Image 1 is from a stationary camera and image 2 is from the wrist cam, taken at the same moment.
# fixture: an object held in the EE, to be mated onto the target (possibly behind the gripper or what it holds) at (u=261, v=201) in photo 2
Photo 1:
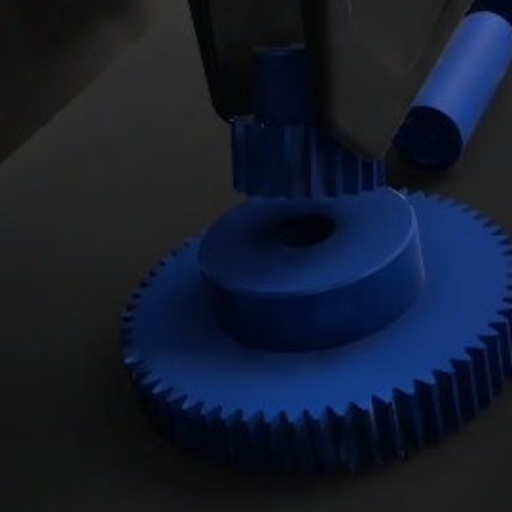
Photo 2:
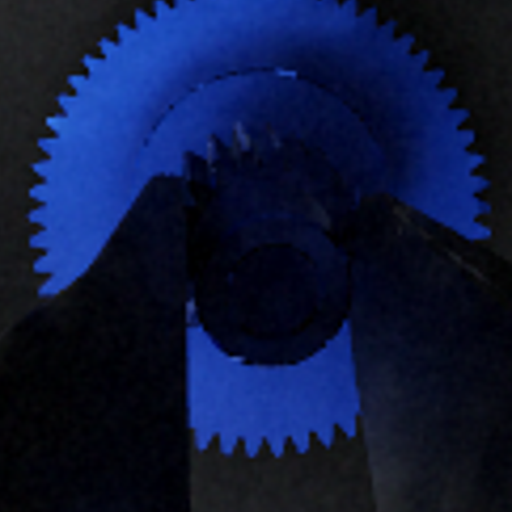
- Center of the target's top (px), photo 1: (305, 230)
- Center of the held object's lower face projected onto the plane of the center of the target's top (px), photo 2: (252, 213)
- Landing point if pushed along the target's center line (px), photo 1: (317, 227)
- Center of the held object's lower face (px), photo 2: (253, 215)
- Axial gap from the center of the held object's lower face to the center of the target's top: 7.4 mm
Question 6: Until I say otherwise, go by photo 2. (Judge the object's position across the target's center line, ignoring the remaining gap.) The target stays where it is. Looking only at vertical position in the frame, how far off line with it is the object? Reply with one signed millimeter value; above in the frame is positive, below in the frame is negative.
-1.5 mm
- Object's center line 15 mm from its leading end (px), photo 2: (268, 269)
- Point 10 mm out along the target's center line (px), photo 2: (263, 202)
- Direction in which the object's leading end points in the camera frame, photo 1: [0.03, 0.98, 0.18]
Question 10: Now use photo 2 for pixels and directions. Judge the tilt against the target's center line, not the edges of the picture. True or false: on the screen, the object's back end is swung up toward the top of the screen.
False
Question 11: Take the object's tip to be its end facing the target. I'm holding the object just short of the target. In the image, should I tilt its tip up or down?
Down
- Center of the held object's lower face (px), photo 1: (308, 185)
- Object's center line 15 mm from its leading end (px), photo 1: (305, 84)
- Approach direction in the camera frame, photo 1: [0.18, 0.87, 0.46]
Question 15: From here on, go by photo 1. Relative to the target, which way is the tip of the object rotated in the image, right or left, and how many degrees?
Left, 10 degrees
